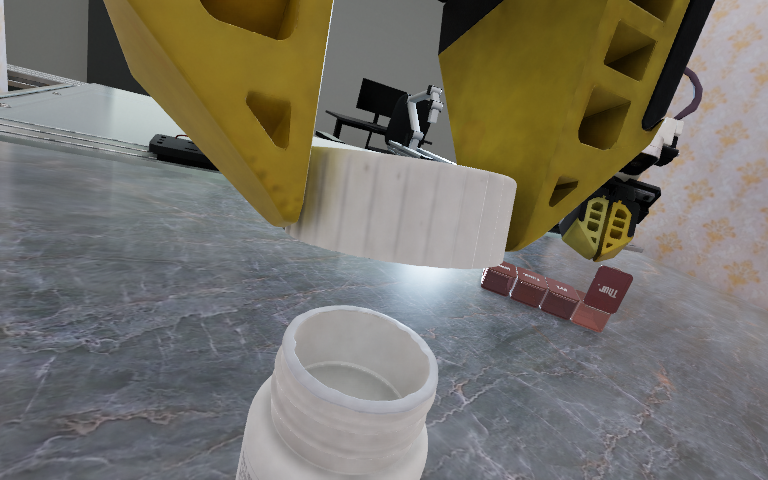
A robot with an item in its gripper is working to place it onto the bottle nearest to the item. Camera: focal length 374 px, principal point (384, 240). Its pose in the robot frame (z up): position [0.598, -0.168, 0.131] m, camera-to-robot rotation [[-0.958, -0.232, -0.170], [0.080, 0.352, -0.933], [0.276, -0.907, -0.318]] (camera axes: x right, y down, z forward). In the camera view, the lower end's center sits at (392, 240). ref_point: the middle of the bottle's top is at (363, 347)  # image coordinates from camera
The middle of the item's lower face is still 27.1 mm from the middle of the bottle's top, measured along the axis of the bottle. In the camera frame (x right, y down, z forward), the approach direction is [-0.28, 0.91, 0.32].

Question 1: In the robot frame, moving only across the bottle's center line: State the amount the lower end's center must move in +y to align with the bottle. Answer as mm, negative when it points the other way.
-2.3
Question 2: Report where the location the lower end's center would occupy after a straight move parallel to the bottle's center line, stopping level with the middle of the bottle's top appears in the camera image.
(357, 352)
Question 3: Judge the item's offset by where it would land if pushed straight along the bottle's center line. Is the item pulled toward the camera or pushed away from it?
pulled
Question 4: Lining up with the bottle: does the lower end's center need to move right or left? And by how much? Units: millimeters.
Right, 0.9 mm
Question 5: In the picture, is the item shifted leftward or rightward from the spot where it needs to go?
It's shifted leftward.
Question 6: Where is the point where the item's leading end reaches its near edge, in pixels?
(381, 261)
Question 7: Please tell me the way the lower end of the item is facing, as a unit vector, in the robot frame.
[-0.11, 0.19, -0.98]
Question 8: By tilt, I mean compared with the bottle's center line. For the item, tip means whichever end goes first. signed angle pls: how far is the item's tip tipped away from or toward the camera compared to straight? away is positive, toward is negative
-10°
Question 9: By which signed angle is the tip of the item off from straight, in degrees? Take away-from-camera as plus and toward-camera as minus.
-10°
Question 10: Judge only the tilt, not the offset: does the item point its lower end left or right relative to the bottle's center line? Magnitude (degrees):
Right, 9 degrees
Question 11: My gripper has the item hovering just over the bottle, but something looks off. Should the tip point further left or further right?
Further left.
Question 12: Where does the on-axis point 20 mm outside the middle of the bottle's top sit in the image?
(388, 269)
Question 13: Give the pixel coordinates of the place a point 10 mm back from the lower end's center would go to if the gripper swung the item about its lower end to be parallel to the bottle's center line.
(407, 192)
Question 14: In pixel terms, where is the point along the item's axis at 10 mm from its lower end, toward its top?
(400, 189)
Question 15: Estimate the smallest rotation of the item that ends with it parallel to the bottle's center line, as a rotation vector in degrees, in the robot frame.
[-11, -6, 0]
